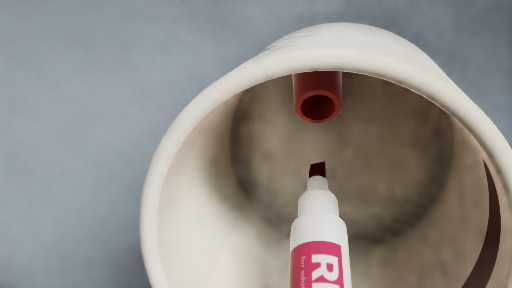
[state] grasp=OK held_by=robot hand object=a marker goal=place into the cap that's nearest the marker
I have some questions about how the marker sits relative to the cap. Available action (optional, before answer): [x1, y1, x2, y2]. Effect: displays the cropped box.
[190, 40, 430, 280]
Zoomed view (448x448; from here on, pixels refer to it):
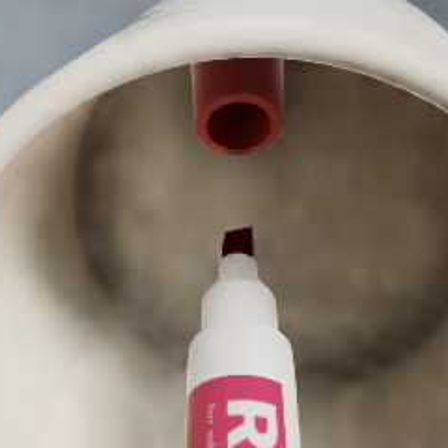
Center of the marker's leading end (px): (240, 232)
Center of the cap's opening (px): (239, 126)
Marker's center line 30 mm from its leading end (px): (244, 381)
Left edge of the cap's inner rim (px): (205, 128)
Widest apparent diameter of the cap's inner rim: 66 px
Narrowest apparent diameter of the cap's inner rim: 47 px
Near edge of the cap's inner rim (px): (238, 102)
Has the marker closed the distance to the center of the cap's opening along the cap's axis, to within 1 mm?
No
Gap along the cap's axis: 24.3 mm
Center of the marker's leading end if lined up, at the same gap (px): (242, 225)
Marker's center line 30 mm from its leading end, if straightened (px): (245, 385)
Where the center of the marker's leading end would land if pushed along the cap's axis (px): (236, 133)
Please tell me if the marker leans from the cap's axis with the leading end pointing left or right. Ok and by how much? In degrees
0°
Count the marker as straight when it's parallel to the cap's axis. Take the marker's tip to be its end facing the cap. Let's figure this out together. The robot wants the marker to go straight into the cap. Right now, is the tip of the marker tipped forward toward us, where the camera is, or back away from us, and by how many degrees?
Back away from us, 2 degrees.
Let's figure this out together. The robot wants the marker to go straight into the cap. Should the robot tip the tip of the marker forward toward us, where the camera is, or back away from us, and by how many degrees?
Forward toward us, 2 degrees.
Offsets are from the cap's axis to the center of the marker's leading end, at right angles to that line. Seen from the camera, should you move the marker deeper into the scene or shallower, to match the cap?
Shallower
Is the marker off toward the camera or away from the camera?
away from the camera
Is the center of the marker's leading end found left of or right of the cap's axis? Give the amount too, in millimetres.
Left, 0.5 mm
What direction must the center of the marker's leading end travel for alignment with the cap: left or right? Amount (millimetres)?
Right, 0.5 mm
